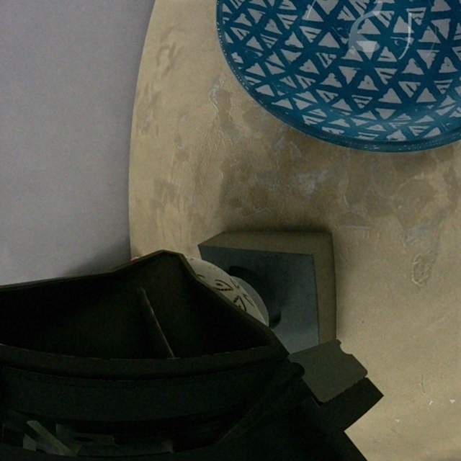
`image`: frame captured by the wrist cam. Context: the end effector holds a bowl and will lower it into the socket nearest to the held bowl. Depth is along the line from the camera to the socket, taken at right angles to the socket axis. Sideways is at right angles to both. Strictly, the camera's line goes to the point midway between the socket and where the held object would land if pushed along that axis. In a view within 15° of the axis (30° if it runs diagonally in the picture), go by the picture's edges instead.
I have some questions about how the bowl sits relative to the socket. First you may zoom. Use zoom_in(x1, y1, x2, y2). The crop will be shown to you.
zoom_in(210, 210, 340, 340)
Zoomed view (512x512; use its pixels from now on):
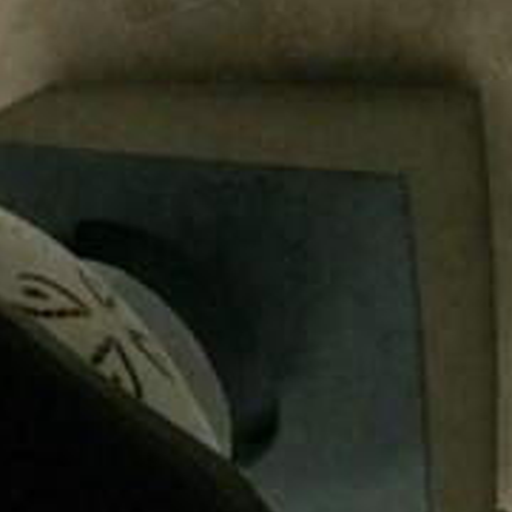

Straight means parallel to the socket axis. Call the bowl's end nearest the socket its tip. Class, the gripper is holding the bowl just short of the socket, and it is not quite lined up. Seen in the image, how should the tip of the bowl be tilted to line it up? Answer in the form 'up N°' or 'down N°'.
up 6°

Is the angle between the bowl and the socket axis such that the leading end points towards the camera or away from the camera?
towards

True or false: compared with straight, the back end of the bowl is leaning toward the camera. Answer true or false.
false

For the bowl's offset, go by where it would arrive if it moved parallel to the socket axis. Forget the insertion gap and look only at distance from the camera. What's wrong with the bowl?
Too close to the camera.

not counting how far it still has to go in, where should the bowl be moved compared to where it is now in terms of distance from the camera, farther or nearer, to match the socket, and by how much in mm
farther, 7 mm
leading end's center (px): (130, 377)
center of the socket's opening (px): (146, 356)
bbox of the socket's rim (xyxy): [34, 220, 278, 475]
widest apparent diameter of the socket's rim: 307 px
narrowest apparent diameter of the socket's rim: 178 px
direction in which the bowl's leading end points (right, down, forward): [0.73, -0.30, 0.61]
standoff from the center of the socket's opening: 10 mm
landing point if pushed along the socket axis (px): (165, 347)
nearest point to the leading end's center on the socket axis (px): (112, 386)
